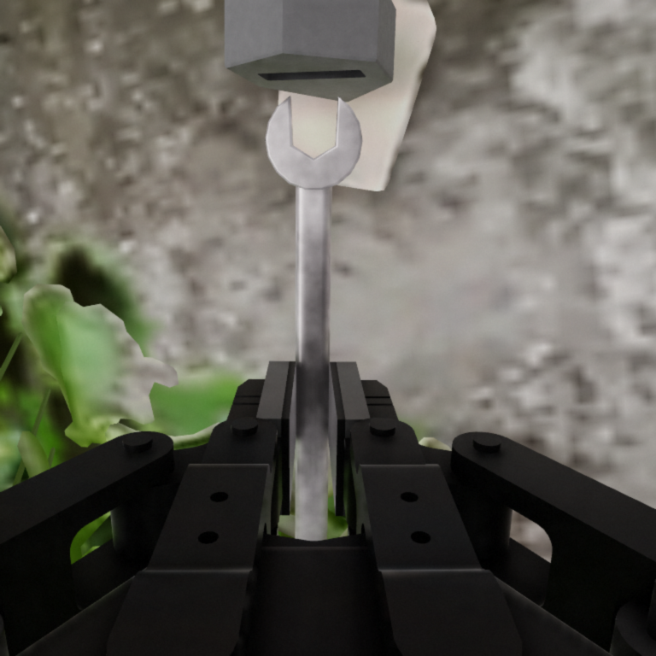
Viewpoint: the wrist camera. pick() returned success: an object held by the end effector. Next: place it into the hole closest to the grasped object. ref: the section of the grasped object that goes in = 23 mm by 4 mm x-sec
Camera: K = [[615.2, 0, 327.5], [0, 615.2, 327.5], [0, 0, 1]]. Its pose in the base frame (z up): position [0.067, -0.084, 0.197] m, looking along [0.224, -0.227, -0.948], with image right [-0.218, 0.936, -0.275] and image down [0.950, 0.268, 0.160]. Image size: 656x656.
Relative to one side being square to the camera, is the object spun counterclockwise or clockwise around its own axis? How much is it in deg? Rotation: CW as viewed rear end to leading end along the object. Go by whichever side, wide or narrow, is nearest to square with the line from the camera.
counterclockwise, 1°
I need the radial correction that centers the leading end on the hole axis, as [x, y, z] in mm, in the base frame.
[1.0, -4.8, -13.0]
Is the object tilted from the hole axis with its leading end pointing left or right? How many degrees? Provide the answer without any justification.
left, 1°
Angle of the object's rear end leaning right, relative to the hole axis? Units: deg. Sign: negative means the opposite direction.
1
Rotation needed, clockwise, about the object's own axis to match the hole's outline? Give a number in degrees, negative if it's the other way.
-16
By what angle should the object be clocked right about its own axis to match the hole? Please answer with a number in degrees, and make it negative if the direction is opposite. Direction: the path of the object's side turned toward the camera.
-16
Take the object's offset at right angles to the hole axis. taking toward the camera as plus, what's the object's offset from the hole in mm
+14 mm
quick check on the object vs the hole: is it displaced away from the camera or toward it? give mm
toward the camera, 14 mm
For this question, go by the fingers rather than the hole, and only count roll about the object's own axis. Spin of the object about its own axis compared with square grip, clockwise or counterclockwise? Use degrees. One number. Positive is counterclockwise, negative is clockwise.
2
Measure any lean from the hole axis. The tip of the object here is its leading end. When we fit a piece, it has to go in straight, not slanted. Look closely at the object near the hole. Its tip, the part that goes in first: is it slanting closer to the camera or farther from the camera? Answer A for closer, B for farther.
A
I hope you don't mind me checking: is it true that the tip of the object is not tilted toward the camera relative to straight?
No
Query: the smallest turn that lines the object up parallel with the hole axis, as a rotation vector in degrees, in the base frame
[0, -2, 0]
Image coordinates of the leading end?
(314,96)
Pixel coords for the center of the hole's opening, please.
(311,75)
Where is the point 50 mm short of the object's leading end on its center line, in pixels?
(312,306)
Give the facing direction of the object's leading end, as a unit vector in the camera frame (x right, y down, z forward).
[0.01, -0.98, -0.21]
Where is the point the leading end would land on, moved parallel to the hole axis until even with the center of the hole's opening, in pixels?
(315,61)
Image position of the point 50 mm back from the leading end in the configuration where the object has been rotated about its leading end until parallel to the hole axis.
(309,307)
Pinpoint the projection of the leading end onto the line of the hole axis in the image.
(311,107)
